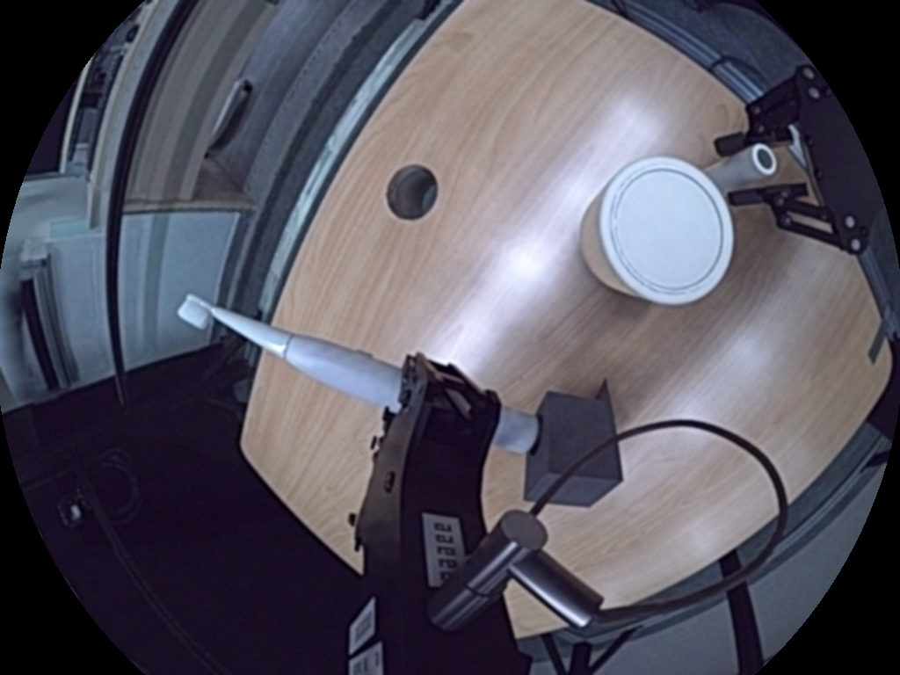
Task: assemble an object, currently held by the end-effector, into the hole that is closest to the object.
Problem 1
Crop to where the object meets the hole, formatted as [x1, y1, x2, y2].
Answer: [460, 390, 560, 490]
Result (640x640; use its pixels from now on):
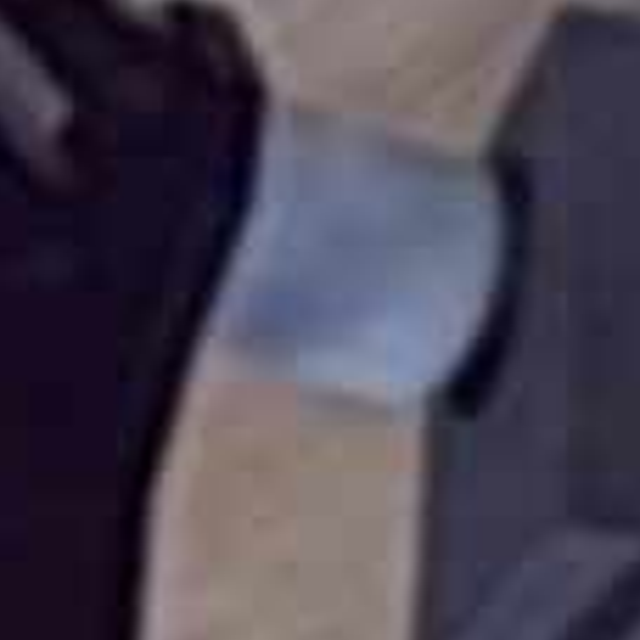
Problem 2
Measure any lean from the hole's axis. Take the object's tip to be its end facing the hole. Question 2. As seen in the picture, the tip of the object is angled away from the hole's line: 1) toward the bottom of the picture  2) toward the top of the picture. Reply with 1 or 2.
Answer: 1
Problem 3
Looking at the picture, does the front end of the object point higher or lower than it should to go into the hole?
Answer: lower
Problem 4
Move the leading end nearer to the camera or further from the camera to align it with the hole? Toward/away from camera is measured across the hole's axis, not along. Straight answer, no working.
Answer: further
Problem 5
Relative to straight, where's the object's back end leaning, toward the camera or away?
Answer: It's leaning toward the camera.
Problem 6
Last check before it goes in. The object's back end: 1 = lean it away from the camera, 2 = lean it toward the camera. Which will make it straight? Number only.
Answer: 1
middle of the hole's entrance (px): (489, 287)
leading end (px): (435, 280)
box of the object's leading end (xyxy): [368, 158, 508, 403]
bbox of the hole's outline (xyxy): [447, 153, 535, 422]
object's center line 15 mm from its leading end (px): (297, 237)
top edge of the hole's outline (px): (515, 153)
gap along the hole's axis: 0.0063 m
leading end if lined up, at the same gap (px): (426, 276)
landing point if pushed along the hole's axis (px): (499, 291)
